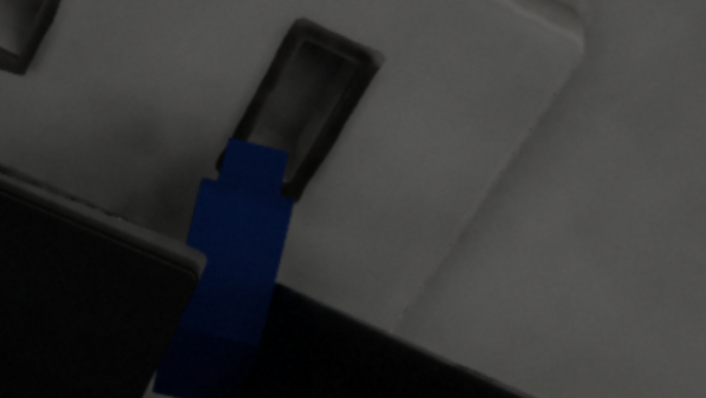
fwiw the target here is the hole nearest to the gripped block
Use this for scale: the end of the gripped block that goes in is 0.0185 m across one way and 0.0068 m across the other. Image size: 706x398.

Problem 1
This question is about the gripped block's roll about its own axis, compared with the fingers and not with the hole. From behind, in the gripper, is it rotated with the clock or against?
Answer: against

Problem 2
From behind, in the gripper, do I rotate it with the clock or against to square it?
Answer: with

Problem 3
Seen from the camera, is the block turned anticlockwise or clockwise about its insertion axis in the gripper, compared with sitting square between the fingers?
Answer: Anticlockwise

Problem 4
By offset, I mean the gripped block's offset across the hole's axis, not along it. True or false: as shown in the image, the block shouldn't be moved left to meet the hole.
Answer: True

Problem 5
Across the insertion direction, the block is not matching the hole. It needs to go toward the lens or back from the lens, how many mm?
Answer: Toward the lens, 6.5 mm.

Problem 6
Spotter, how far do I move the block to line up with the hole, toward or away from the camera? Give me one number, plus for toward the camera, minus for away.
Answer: +6.5 mm

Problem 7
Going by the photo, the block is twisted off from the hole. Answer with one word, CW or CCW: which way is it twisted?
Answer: CCW

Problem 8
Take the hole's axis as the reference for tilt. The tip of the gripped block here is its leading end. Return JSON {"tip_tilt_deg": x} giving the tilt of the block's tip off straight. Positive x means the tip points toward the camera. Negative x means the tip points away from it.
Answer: {"tip_tilt_deg": 4.1}

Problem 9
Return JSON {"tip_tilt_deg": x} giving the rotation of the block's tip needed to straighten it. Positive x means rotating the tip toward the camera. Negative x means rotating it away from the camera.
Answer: {"tip_tilt_deg": -4.1}

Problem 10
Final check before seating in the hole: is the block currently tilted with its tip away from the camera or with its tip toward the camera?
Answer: It is tilted with its tip 4.1° toward the camera.
